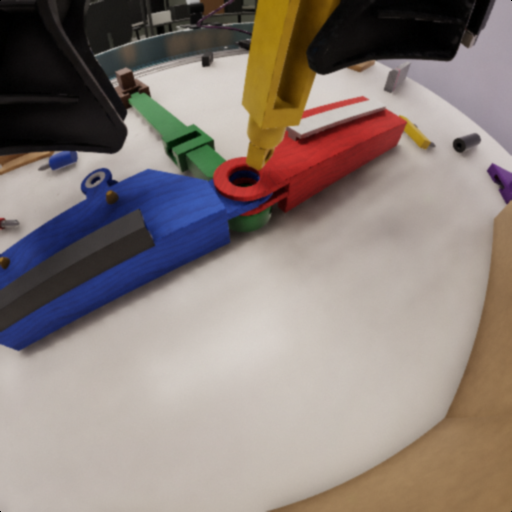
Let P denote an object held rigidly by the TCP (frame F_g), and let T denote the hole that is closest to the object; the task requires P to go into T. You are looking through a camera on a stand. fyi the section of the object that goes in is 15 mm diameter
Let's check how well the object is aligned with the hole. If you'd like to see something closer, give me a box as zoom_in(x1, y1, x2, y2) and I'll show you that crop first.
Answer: zoom_in(140, 80, 330, 270)
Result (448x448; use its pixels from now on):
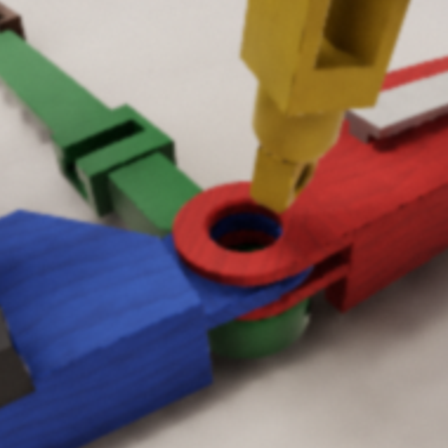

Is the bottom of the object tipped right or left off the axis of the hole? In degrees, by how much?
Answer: left, 7°

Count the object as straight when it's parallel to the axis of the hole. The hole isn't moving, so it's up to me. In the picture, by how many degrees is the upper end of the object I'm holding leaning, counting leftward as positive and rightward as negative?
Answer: -7°

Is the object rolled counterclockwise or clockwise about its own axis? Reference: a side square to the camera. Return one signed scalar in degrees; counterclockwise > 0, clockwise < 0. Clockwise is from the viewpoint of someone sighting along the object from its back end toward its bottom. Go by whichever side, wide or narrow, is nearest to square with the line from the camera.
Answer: -19

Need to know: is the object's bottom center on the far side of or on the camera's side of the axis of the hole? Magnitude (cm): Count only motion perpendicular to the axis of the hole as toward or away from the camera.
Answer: camera's side, 0.1 cm

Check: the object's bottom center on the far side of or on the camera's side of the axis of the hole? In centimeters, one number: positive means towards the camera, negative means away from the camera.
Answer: 0.1

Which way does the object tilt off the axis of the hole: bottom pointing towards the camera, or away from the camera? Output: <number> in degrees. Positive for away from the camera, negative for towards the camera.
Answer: 4

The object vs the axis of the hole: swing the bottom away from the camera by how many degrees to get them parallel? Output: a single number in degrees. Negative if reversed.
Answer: -4

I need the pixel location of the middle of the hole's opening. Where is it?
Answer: (245, 224)

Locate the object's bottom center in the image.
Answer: (280, 194)

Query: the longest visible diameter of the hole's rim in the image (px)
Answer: 79 px

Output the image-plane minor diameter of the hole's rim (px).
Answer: 51 px

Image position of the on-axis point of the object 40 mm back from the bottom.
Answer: (314, 43)

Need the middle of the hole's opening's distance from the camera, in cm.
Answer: 14.5 cm

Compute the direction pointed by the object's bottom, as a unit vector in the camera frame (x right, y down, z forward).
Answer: [-0.15, 0.44, 0.89]

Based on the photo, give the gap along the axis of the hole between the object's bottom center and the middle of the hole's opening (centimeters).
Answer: 1.0 cm

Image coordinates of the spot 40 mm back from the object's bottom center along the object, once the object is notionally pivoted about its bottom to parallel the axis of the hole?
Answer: (285, 34)

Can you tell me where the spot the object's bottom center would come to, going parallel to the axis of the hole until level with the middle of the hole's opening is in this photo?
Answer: (279, 227)
